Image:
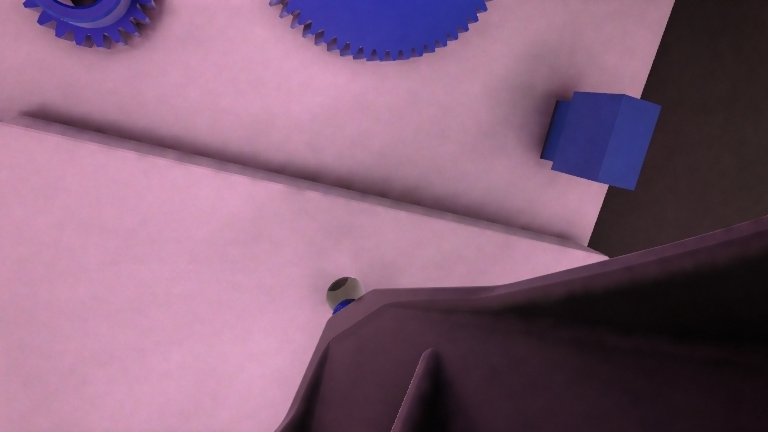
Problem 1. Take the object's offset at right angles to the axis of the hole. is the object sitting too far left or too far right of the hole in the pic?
too far left
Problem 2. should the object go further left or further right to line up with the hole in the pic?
further right
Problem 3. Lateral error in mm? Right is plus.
-1.1 mm
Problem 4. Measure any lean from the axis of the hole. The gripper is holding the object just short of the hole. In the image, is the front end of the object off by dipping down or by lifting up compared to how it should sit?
down
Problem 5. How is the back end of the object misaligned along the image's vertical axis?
Tilted up
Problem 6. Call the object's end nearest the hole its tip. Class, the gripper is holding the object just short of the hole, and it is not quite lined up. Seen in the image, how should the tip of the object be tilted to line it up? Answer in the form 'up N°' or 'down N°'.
up 7.0°
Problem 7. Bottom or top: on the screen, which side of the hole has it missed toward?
bottom
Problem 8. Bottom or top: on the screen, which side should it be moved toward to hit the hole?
top
